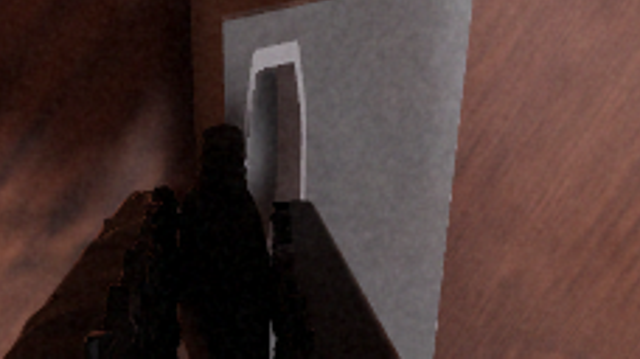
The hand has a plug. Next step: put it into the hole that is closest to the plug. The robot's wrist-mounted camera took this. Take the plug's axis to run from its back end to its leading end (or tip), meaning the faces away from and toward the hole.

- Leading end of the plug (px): (204, 253)
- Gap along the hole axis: 4.2 mm
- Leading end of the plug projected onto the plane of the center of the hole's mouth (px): (196, 229)
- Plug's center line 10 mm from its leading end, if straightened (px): (228, 318)

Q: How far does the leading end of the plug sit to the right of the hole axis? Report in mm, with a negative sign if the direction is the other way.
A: -12.5

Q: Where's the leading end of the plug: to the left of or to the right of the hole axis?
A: Left

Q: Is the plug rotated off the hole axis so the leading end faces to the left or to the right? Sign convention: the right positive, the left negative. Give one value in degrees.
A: -4

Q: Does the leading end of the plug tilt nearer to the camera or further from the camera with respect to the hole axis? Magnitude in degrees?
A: 10° further

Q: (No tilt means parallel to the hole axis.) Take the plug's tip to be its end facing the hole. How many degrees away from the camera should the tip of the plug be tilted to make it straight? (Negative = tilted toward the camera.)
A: -10°
